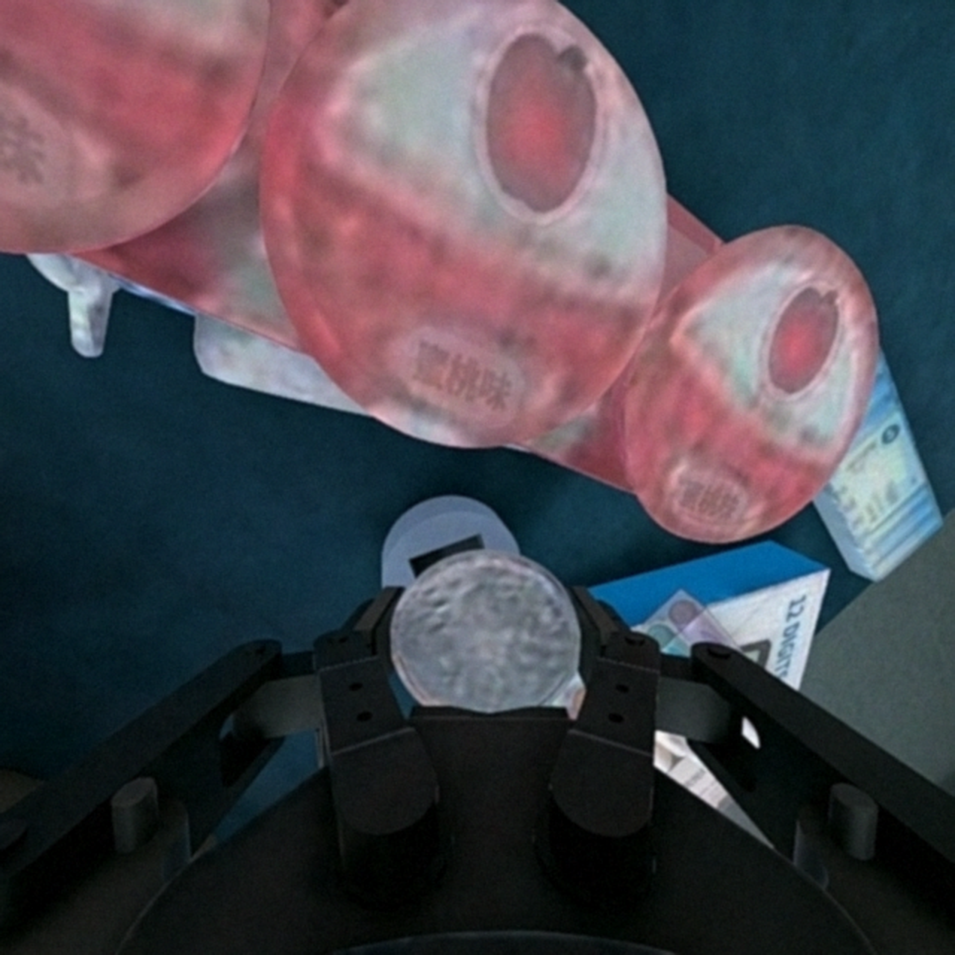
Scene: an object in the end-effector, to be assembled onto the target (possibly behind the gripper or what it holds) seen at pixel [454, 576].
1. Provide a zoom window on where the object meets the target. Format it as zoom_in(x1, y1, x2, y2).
zoom_in(320, 450, 660, 790)
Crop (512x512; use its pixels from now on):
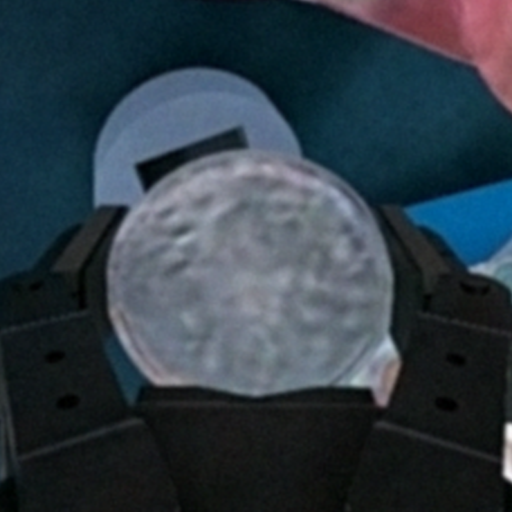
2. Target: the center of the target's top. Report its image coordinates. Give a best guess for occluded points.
[204, 190]
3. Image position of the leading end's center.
[248, 278]
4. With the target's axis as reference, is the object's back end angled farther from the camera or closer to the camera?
Closer
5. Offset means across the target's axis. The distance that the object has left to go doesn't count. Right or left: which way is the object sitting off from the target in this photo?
right
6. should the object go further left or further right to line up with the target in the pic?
further left
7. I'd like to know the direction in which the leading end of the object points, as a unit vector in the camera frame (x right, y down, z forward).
[0.00, -0.21, 0.98]
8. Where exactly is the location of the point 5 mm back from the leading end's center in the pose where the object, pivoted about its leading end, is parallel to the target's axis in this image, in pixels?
[254, 294]
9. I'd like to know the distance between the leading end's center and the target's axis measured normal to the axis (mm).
3 mm
